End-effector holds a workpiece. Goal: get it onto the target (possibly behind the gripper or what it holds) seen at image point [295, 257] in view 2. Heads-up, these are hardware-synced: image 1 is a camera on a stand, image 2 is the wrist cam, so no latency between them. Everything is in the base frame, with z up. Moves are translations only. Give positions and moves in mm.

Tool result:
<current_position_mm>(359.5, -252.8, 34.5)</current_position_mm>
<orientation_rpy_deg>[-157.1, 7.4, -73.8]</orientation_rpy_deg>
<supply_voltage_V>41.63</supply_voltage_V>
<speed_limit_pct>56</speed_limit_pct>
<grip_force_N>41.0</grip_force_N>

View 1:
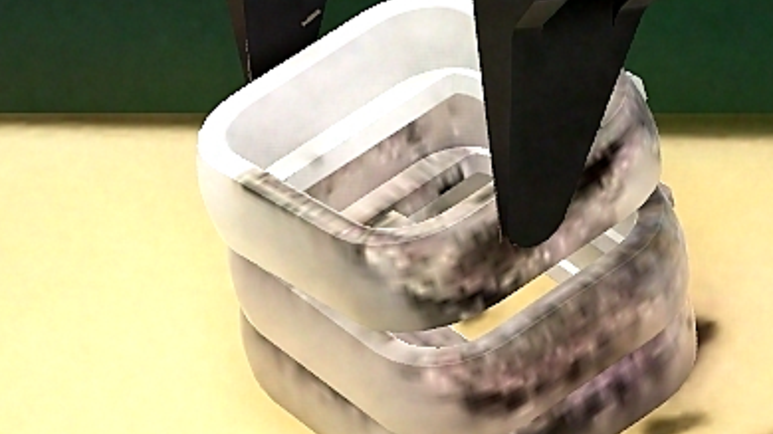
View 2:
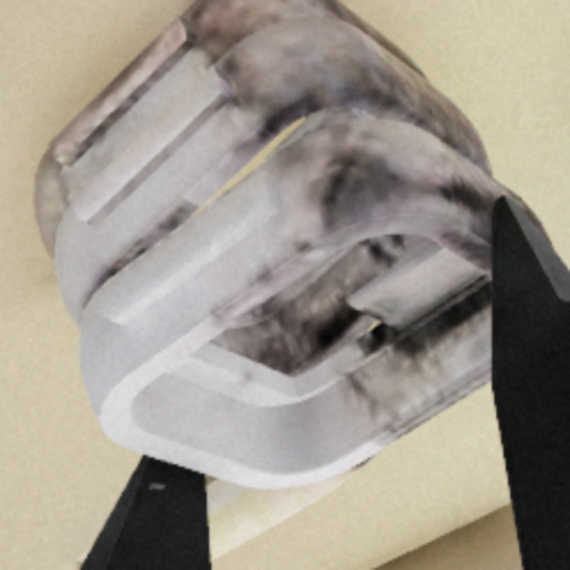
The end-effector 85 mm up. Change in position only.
(0.0, 0.0, 85.0)
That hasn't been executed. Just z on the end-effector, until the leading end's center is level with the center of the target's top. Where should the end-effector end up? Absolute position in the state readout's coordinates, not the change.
(359.5, -252.8, 30.6)
